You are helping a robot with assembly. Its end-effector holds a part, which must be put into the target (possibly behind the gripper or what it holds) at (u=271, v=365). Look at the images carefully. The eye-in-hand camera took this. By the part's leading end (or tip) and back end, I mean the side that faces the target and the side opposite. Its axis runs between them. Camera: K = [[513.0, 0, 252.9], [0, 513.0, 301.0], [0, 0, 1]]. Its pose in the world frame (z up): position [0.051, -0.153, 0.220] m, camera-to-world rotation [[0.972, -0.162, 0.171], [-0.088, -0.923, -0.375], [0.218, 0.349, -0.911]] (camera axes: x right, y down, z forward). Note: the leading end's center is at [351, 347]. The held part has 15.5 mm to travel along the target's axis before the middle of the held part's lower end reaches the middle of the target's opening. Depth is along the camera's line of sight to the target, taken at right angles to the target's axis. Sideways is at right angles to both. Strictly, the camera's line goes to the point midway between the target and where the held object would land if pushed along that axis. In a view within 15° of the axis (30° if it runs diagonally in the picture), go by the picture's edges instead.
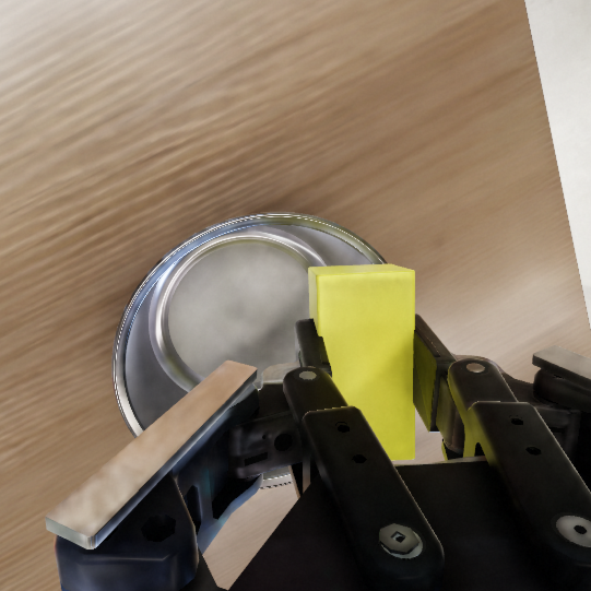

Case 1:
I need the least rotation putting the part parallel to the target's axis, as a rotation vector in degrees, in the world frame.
[13, 12, 0]
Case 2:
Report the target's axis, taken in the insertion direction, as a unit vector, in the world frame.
[0.00, 0.00, -1.00]
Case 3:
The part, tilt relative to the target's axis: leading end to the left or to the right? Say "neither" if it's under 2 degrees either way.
right
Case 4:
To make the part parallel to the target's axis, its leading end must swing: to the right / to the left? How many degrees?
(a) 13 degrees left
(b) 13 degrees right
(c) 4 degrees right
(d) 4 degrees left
d
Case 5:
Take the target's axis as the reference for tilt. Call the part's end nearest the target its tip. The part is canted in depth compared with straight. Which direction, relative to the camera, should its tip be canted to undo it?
Toward the camera
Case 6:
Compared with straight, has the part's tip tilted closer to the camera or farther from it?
Farther from the camera.
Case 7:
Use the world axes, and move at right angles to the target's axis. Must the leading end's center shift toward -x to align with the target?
yes
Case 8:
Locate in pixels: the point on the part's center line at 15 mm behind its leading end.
[359, 358]
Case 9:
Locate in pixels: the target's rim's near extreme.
[184, 251]
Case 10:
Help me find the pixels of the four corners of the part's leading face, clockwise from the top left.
[307, 267], [391, 262], [392, 424], [313, 427]
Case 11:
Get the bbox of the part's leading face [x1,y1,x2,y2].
[307, 262, 392, 427]
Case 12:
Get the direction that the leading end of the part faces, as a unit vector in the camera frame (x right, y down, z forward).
[0.01, -0.16, 0.99]
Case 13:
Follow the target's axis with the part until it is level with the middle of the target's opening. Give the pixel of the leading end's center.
[335, 330]
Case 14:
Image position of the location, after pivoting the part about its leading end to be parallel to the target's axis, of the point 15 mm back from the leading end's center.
[368, 366]
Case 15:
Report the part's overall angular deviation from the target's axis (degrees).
17 degrees
